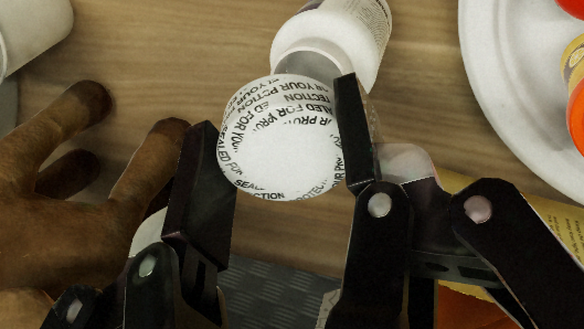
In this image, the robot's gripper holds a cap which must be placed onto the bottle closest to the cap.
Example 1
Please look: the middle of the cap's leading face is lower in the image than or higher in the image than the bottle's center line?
Higher
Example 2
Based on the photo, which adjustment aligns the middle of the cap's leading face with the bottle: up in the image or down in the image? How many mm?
4 mm down
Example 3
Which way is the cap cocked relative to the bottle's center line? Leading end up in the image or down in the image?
Up
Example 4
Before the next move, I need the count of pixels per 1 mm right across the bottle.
2.6
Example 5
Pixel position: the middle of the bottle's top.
x=308, y=85
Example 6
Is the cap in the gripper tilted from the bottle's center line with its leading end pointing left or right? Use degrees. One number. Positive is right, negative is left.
-17
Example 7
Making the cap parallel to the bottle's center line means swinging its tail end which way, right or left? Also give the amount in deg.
17° left
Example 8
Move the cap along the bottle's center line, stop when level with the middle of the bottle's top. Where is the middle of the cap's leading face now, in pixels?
x=312, y=75
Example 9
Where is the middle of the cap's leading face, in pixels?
x=284, y=118
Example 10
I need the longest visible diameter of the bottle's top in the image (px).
83
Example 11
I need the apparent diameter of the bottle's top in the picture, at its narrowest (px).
71
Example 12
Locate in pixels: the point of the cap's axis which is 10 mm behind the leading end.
x=284, y=142
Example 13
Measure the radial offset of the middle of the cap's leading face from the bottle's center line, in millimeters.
4
